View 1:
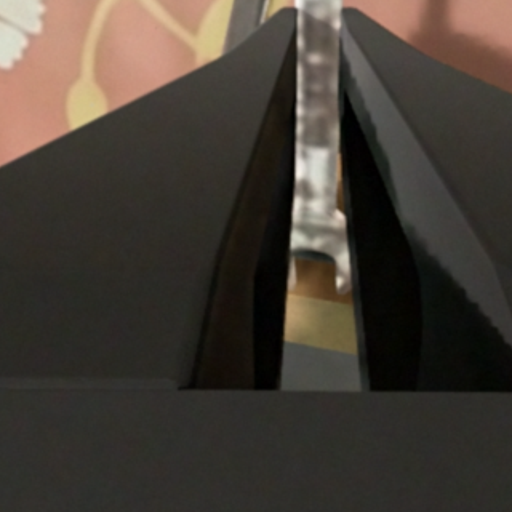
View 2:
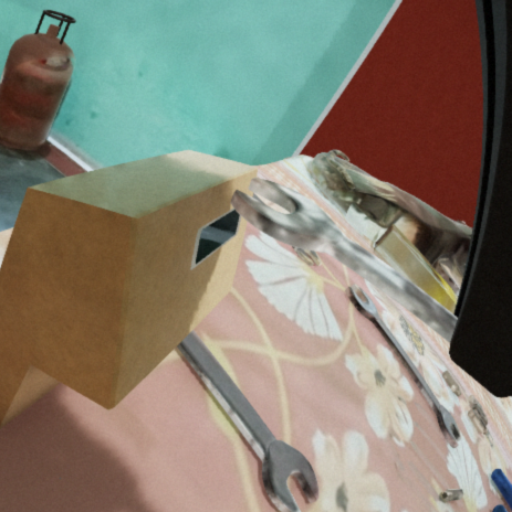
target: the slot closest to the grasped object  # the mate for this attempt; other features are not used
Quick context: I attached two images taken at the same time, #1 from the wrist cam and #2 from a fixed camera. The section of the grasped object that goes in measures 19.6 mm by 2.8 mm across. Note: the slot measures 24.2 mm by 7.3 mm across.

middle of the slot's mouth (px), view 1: x=312, y=240
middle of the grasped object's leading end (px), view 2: x=242, y=187
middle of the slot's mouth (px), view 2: x=220, y=232
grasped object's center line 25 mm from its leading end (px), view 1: x=316, y=189
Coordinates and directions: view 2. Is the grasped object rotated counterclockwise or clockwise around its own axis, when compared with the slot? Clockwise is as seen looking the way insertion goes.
counterclockwise
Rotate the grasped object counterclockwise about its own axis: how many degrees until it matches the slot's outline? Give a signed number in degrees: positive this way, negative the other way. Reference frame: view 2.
-7
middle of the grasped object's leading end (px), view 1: x=314, y=287
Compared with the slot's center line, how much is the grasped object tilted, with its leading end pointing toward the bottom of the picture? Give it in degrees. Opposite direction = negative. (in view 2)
-12
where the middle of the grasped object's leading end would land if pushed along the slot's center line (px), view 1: x=315, y=297
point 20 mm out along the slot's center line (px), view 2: x=310, y=264
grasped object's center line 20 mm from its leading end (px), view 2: x=332, y=241
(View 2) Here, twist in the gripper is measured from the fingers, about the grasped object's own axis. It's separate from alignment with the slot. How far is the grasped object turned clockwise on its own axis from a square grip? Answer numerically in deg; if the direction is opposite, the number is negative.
6
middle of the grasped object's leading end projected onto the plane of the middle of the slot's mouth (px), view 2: x=225, y=183
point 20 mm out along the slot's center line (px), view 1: x=303, y=182
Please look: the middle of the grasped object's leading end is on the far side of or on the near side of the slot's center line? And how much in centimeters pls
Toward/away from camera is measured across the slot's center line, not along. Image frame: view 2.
0.62 cm to the near side
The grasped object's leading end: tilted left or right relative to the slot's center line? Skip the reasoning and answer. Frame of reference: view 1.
left
